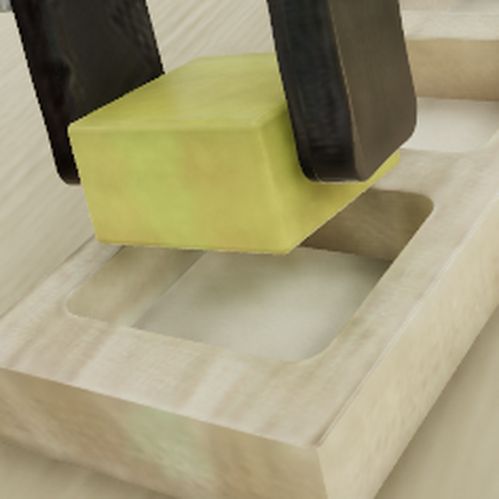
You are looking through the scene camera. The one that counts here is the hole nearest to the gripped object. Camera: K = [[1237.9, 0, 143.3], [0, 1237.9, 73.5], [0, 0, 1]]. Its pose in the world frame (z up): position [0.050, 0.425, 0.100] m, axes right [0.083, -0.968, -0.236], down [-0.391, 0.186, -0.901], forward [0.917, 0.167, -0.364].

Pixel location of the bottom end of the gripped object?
[250, 204]
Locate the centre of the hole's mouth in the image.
[251, 252]
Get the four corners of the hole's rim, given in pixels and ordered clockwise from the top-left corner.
[52, 309], [207, 169], [447, 196], [311, 366]
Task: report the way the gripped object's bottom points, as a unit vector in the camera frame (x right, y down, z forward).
[0.24, 0.95, 0.21]
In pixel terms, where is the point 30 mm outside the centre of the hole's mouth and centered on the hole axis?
[202, 50]
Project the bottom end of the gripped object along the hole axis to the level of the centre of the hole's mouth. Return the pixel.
[257, 236]
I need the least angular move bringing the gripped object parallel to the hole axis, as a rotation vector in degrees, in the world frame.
[1, -9, 0]
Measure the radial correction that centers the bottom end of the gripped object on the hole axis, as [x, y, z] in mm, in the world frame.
[-3.9, 0.9, 0.0]
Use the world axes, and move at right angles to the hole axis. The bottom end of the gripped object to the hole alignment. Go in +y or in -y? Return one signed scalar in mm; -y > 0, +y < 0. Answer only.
-0.9
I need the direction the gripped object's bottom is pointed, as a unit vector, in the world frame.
[-0.16, -0.02, -0.99]
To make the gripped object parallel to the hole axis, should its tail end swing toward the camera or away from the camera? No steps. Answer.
toward
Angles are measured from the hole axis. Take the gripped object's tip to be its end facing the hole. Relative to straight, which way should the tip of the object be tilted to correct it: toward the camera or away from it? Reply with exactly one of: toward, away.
away
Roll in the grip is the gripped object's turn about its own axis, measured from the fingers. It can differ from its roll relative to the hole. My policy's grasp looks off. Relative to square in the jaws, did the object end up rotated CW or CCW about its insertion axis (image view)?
CW
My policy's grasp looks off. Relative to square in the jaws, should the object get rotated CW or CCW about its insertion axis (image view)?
CCW
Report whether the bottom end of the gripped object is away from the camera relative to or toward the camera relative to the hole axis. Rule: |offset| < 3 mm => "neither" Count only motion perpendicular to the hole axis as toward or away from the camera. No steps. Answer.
away
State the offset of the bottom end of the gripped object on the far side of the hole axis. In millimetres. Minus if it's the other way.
3.7
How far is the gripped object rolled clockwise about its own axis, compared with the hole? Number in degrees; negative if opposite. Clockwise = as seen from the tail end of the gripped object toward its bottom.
0
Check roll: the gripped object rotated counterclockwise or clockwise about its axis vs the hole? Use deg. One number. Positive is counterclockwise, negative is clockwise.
0
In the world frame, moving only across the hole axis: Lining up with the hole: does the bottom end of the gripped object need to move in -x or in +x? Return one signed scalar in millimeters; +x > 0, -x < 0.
-3.9
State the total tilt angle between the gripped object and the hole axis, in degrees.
9°
